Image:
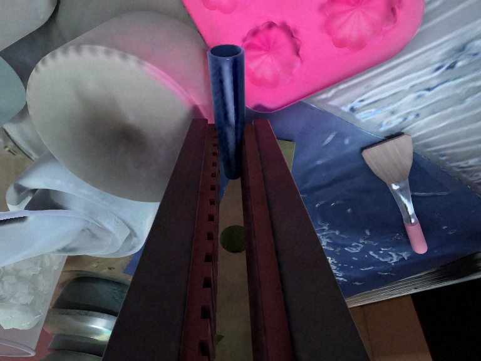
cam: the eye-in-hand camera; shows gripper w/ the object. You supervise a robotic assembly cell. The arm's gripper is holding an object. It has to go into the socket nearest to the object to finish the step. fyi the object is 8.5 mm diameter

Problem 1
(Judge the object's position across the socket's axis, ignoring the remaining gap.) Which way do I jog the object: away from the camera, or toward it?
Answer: toward

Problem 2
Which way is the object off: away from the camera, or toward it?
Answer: away

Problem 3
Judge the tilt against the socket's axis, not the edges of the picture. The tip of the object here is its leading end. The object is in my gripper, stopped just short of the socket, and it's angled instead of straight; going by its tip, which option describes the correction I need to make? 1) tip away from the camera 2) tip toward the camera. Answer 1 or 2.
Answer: 2

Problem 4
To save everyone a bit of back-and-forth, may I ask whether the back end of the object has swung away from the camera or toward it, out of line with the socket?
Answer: Toward

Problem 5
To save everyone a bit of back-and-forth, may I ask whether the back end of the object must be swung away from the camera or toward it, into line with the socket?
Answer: Away
